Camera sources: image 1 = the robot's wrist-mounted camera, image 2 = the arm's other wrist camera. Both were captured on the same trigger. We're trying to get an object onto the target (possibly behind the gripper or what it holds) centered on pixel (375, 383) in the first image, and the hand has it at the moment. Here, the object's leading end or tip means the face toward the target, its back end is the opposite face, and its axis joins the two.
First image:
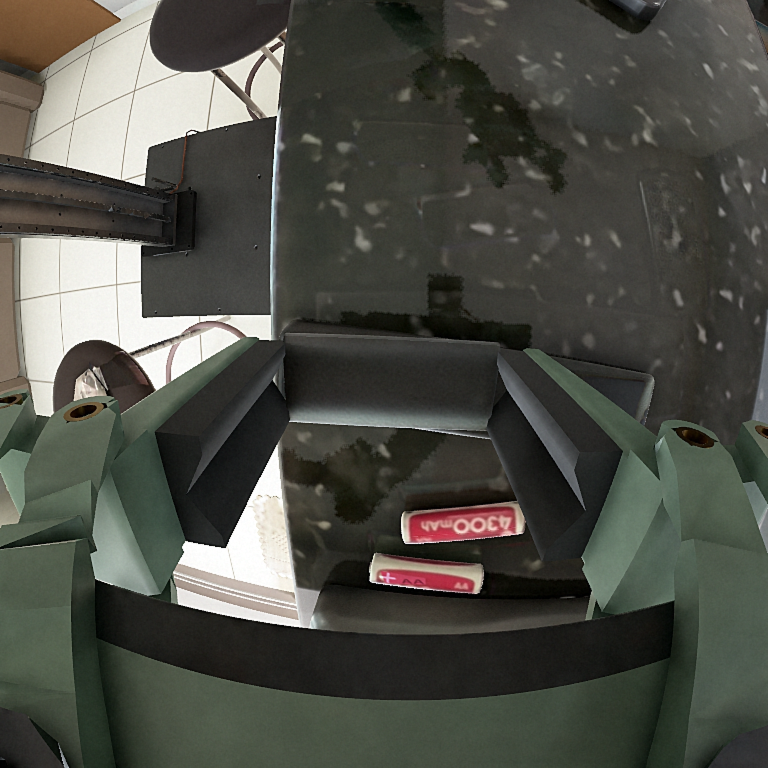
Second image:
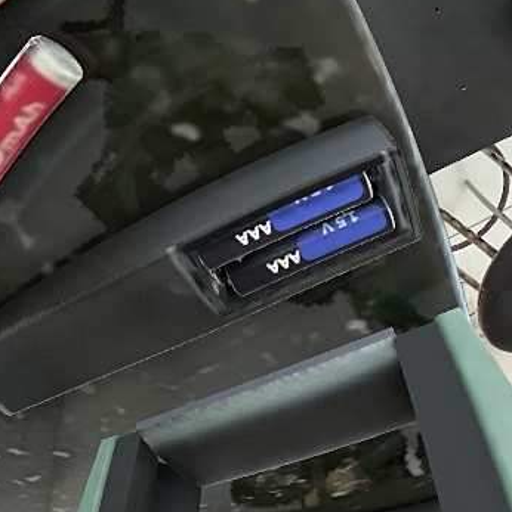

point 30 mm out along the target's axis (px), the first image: [357, 407]
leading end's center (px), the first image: [390, 382]
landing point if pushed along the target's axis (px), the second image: [253, 302]
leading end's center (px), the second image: [280, 420]
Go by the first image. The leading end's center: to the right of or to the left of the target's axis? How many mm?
10.0 mm right
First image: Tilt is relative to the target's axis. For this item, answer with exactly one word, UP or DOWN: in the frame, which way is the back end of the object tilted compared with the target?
DOWN
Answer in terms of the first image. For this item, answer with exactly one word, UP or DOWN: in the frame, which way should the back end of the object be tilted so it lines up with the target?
UP
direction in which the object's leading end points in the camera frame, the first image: [0.03, -0.37, 0.93]
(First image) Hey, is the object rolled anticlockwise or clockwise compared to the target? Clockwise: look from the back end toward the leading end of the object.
anticlockwise
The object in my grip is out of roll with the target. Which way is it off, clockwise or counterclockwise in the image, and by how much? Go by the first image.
Counterclockwise, by 4.0°.
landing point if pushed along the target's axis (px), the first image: [403, 359]
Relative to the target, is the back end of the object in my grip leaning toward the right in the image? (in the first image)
Yes
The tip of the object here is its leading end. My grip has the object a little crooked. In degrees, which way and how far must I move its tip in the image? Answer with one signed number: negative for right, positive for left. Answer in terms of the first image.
-6.5°
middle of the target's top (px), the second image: [269, 258]
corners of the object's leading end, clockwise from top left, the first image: [285, 332], [498, 342], [485, 428], [290, 419]
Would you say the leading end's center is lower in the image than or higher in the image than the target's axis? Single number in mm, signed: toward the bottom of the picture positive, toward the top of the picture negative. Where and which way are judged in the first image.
-9.0
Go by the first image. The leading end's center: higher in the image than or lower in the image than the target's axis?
higher
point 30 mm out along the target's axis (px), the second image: [296, 348]
